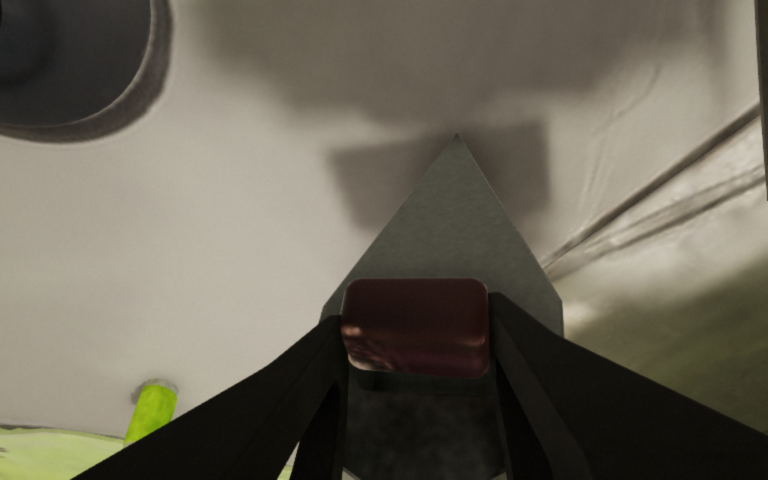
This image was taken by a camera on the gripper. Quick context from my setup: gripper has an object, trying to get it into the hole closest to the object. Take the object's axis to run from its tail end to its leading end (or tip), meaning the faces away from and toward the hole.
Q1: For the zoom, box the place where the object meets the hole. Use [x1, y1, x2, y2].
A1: [340, 220, 600, 480]
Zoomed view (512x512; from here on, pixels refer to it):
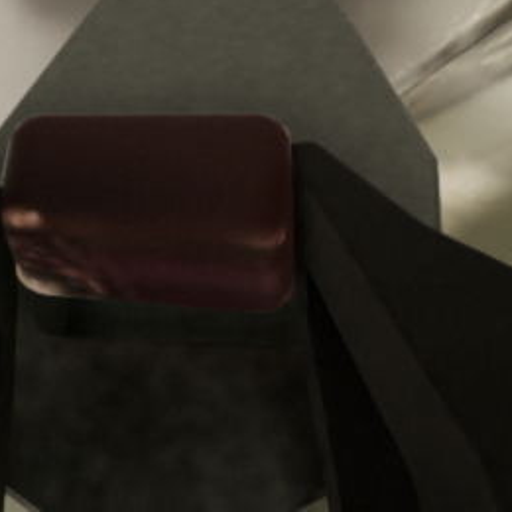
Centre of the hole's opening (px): (173, 282)
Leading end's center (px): (159, 252)
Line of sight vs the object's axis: 26°
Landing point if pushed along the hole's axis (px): (165, 269)
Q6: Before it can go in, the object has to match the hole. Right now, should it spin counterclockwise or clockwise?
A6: counterclockwise
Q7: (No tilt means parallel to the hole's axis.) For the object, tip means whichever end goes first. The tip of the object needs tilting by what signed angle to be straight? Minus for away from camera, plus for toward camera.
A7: +10°
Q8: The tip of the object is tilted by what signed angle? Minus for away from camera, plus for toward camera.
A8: -10°
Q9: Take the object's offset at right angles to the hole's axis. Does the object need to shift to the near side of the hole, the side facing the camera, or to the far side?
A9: near
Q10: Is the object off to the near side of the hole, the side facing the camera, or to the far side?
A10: far
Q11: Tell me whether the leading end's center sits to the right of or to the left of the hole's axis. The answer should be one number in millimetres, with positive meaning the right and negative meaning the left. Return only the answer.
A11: 0
